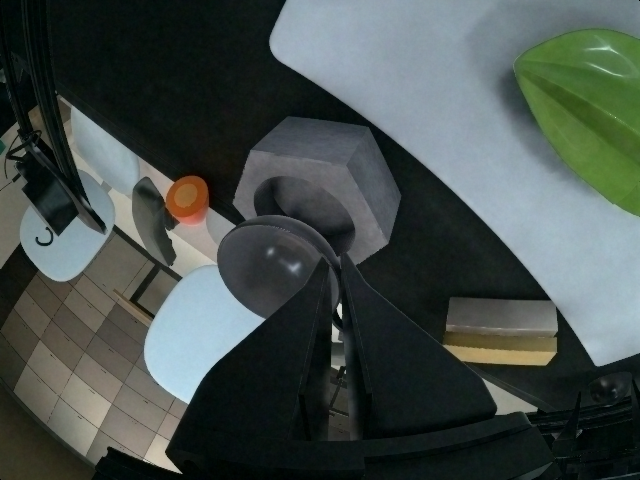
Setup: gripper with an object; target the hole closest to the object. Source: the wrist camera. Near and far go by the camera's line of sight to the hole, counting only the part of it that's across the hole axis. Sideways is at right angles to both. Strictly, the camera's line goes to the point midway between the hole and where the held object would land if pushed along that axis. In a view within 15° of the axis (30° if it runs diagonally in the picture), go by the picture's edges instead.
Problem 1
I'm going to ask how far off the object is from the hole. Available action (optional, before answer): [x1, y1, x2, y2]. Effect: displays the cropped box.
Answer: [240, 110, 450, 320]
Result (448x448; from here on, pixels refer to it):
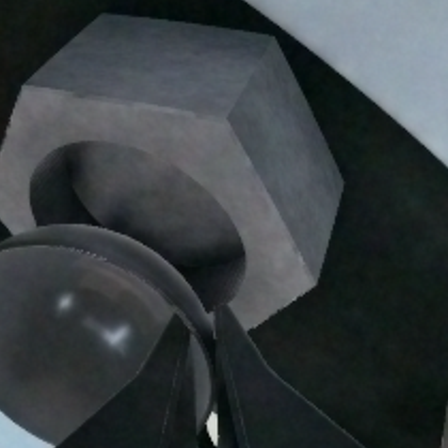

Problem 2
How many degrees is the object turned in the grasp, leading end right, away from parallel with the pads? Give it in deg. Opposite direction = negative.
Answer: 13.0

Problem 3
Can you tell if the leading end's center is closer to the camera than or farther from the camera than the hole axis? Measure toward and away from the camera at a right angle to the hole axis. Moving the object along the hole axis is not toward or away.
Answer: Farther

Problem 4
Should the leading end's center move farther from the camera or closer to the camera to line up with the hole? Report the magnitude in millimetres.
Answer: Closer, 10.5 mm

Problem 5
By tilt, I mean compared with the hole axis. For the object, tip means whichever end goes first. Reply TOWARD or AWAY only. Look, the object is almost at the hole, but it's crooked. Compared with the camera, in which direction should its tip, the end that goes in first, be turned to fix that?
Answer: TOWARD

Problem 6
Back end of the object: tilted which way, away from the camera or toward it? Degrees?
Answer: Toward the camera, 17.3°
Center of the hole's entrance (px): (131, 238)
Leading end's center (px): (120, 287)
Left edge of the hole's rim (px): (30, 178)
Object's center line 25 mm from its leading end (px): (76, 363)
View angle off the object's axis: 39.6 deg
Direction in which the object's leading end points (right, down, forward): [0.26, -0.54, 0.80]
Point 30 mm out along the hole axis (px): (62, 355)
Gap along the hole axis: 4.8 mm
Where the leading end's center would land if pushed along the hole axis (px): (129, 271)
